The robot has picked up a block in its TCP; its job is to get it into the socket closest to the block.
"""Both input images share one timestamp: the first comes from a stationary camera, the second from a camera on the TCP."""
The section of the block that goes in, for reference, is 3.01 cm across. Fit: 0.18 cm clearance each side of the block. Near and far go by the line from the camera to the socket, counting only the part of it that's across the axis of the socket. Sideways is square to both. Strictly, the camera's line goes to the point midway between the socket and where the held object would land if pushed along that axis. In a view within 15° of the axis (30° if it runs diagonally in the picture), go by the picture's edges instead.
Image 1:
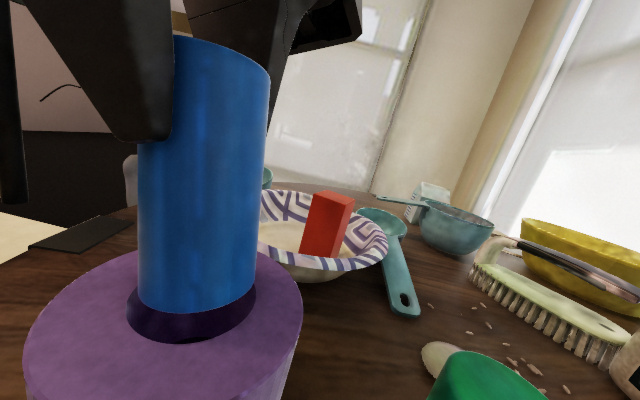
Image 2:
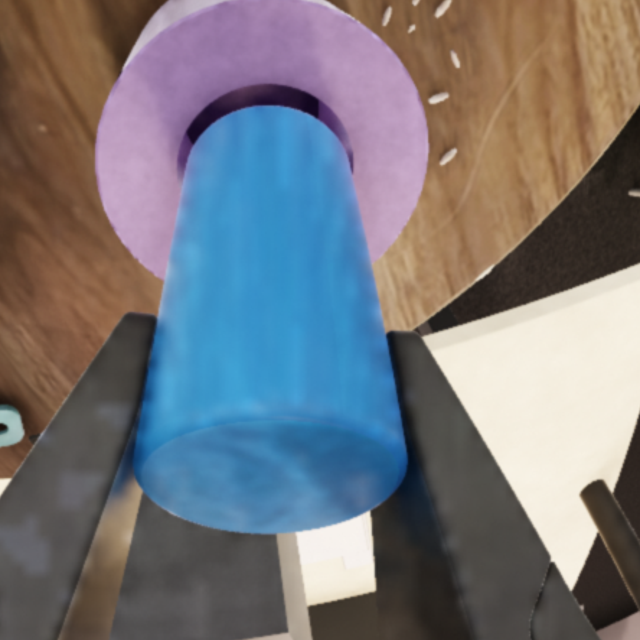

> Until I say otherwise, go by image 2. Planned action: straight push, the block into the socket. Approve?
No. Swing the block's rear end 7° to the right and 8° nearer to the camera, pivoting on its leading end. Then push it straight in.
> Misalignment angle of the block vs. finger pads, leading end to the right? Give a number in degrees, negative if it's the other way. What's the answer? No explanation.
-1
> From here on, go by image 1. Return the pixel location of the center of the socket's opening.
(199,293)
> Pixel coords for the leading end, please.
(202,282)
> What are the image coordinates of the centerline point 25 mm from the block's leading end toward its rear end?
(205,199)
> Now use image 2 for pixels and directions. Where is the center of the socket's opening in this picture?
(266,170)
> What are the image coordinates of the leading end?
(268,176)
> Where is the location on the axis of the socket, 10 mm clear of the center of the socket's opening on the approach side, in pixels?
(272,193)
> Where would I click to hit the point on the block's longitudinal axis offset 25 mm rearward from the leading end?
(270,270)
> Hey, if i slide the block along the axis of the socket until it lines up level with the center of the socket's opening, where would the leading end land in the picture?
(265,167)
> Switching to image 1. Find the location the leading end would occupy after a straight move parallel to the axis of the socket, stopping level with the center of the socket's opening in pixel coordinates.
(200,293)
